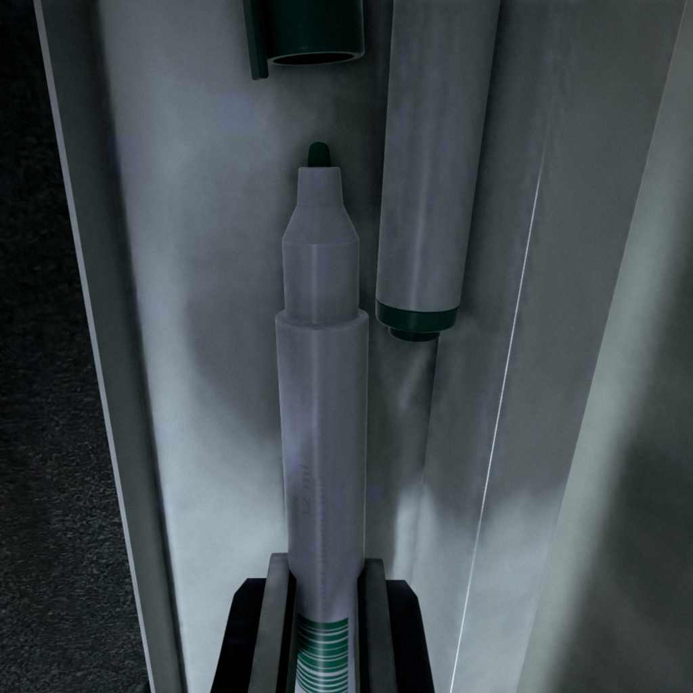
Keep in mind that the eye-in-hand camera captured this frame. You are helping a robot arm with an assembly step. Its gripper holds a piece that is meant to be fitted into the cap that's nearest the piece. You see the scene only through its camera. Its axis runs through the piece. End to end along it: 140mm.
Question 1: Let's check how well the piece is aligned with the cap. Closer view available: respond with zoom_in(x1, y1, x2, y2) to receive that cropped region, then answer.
zoom_in(80, 0, 440, 360)
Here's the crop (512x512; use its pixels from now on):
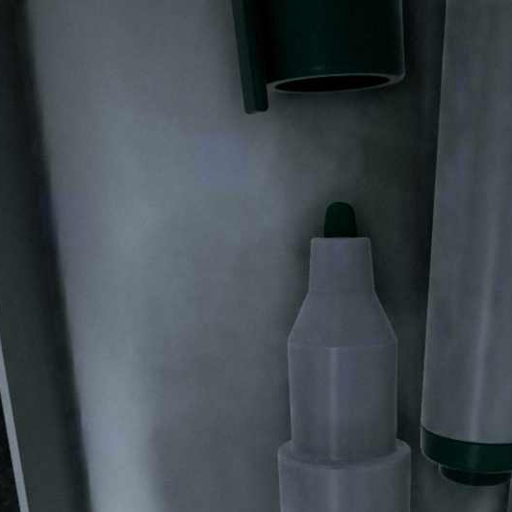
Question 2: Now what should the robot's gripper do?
Swing the piece's tail end 4 degrees right and 5 degrees farther from the camera, pivoting on its leading end. Move the piece 8 mm farther from the camera. Then push it straight in.
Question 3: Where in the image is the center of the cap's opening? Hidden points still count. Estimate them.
(332, 84)
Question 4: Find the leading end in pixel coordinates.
(339, 202)
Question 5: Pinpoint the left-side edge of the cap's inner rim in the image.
(274, 87)
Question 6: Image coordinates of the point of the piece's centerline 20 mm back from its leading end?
(343, 371)
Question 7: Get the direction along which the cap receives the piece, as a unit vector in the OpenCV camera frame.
[-0.06, -0.91, -0.40]
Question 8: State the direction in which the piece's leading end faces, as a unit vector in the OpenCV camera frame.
[0.00, -0.95, -0.32]
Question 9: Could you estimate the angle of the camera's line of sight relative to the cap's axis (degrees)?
84
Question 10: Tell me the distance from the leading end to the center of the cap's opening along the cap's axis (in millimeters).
13
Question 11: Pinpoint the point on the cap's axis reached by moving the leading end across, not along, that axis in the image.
(341, 200)
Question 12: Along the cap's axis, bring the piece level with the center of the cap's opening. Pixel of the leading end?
(330, 75)
